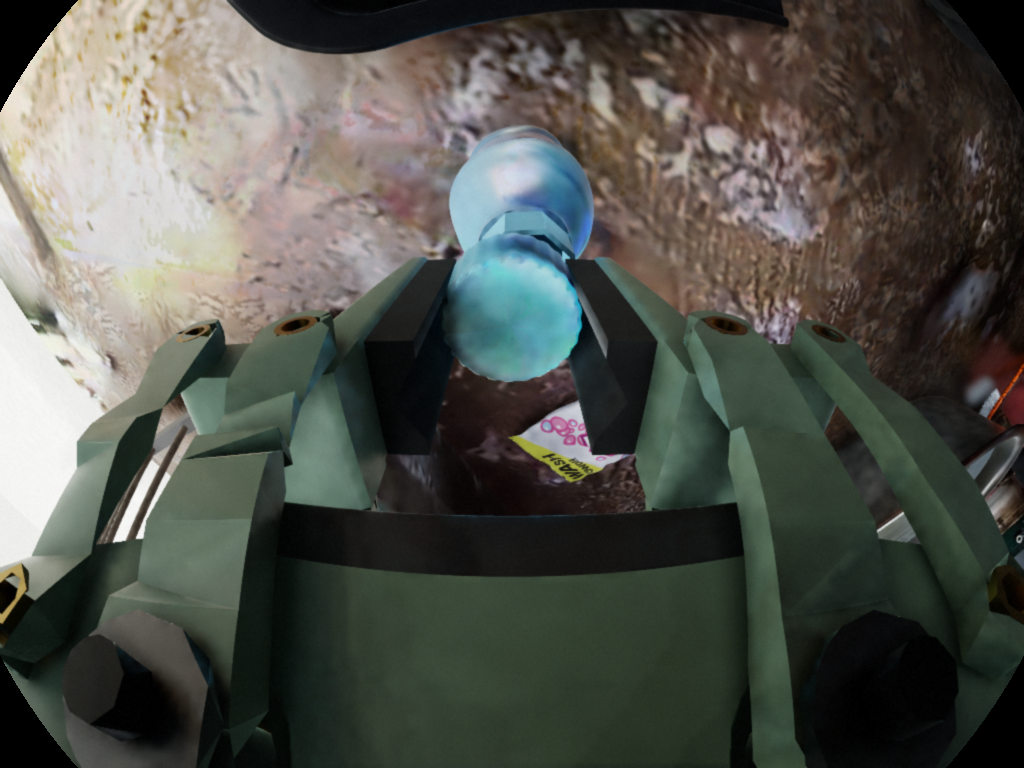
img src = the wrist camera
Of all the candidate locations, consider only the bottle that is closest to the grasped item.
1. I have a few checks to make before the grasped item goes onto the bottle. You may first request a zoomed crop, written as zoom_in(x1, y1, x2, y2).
zoom_in(400, 180, 600, 380)
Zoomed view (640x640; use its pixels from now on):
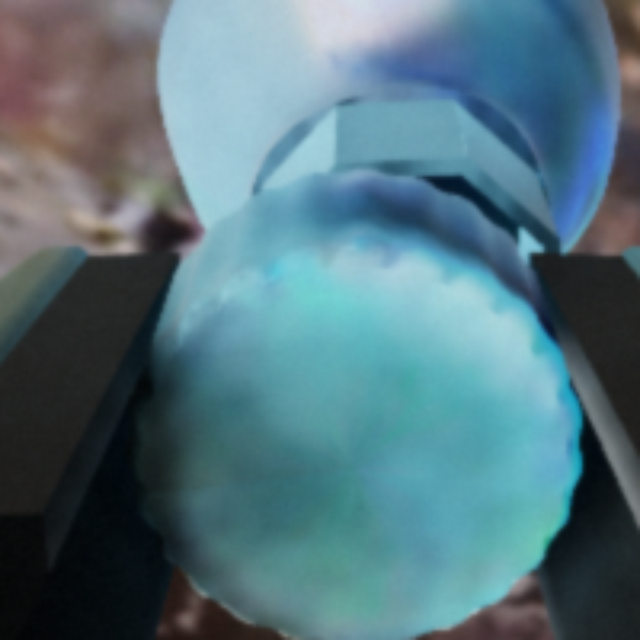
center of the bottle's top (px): (408, 302)
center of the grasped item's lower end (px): (356, 356)
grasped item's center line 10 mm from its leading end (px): (356, 408)
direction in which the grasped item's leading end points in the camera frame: [0.00, -0.59, 0.81]
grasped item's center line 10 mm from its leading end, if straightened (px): (356, 419)
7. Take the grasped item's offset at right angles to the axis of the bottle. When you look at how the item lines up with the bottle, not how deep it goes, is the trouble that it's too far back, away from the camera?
Yes
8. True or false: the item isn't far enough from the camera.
False
